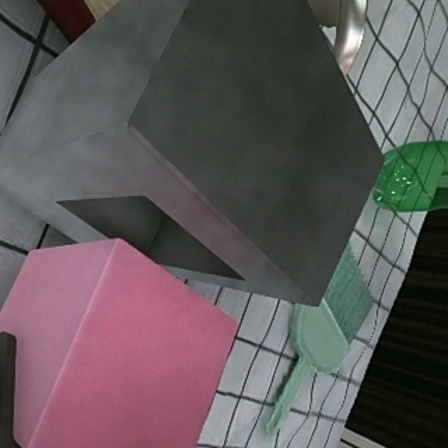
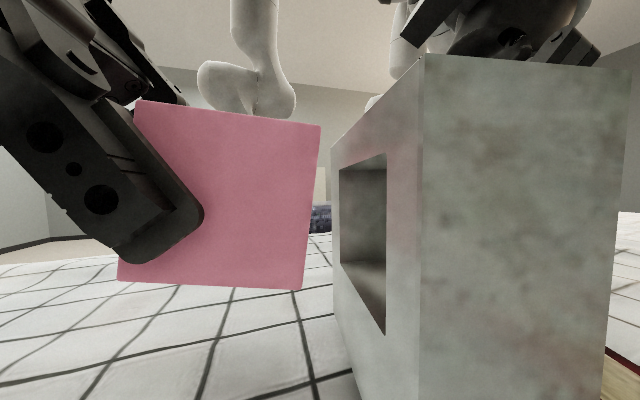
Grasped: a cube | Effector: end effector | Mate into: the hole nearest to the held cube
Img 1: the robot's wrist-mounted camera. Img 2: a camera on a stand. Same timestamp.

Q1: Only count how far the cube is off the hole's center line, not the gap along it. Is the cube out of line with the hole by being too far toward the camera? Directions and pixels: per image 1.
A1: Yes
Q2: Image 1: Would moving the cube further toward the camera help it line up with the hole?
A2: No
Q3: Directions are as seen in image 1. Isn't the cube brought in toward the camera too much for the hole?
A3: Yes
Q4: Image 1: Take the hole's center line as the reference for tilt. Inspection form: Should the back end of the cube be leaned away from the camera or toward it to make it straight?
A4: The back end should be leaned 8° away from the camera.
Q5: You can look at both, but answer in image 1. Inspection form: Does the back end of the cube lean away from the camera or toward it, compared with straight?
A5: The back end leans 8° toward the camera.
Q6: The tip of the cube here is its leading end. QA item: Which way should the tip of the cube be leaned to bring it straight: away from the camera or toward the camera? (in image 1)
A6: The tip should be leaned 8° toward the camera.
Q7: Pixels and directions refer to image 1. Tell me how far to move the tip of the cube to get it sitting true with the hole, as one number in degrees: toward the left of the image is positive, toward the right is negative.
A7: -4°
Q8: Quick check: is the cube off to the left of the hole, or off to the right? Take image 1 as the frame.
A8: It's off to the right.
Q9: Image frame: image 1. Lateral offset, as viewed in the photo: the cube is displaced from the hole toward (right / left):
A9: Right
